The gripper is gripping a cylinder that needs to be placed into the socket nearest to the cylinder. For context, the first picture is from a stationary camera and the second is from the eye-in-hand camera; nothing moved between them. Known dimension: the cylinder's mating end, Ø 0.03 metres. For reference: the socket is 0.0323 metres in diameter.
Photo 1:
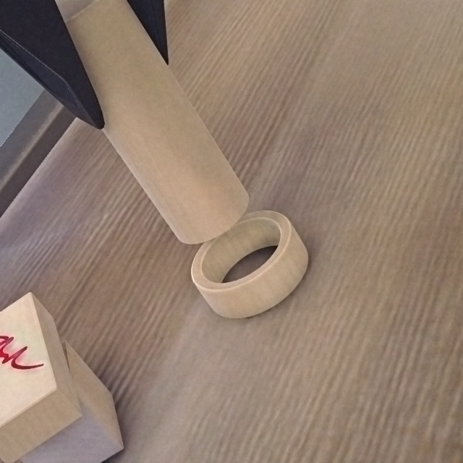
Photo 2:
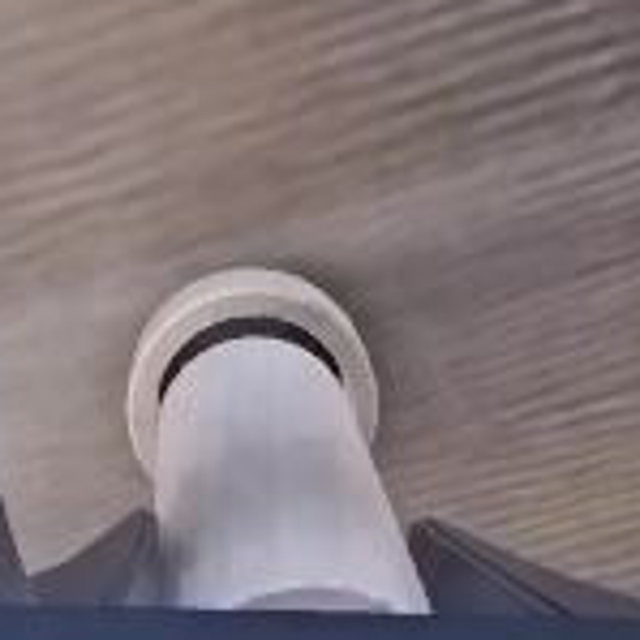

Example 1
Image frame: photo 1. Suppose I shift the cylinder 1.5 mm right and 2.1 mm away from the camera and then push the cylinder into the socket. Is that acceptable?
Not yet. That move goes the wrong way. Move the cylinder 1.5 mm right and 2.1 mm towards the camera. Then slide it straight in.
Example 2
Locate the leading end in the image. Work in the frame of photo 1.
[212, 215]
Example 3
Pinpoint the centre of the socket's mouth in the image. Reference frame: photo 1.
[239, 248]
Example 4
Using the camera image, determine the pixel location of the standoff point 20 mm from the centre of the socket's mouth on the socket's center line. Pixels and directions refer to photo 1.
[213, 209]
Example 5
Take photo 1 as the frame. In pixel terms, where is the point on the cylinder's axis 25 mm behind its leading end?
[177, 162]
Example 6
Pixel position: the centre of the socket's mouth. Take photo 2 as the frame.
[253, 412]
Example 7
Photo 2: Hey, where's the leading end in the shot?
[256, 431]
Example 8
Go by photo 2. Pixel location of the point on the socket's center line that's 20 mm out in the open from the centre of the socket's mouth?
[258, 453]
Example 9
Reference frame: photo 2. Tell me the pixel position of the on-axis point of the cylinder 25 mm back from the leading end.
[265, 487]
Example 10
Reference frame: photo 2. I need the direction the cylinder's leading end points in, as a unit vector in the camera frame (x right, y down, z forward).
[-0.13, -0.40, 0.91]
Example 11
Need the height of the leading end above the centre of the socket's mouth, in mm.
17.2
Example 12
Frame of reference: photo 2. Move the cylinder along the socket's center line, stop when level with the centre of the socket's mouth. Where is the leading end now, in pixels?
[252, 398]
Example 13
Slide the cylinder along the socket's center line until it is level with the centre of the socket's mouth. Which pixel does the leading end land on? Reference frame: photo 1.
[234, 248]
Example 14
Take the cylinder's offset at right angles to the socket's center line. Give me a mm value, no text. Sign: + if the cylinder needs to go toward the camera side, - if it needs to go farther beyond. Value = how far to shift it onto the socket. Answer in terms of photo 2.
-2.5
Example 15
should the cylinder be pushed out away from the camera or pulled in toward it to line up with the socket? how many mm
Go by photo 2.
pushed out away from the camera, 2.5 mm
